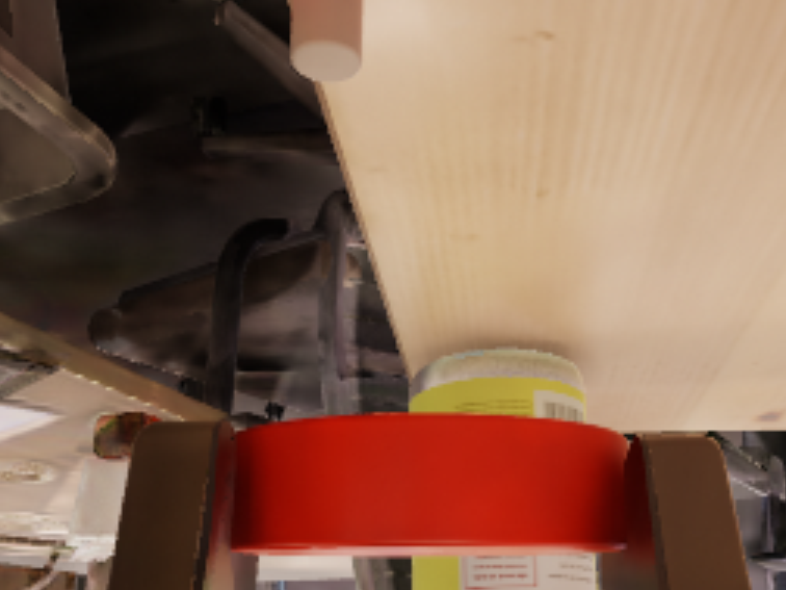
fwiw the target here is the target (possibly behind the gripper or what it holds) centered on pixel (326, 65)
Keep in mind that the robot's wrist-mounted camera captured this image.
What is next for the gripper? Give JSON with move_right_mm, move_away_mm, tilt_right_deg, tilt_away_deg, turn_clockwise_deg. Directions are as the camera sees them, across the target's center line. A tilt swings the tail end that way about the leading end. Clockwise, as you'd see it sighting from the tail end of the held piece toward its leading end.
{"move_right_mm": -9.9, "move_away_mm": -3.9, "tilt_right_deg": 0, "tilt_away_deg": -6, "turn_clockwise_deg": 0}

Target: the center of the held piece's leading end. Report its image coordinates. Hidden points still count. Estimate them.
(427, 442)

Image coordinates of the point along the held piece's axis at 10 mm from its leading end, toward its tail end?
(428, 550)

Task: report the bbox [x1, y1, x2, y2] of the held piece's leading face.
[224, 411, 628, 463]

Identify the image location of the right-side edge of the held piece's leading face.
(623, 443)

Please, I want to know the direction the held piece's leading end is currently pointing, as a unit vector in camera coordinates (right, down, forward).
[0.00, -0.99, 0.10]

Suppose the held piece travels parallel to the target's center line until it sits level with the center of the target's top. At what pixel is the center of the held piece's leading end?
(428, 91)

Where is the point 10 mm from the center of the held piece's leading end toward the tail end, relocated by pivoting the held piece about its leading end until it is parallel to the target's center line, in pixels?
(427, 549)
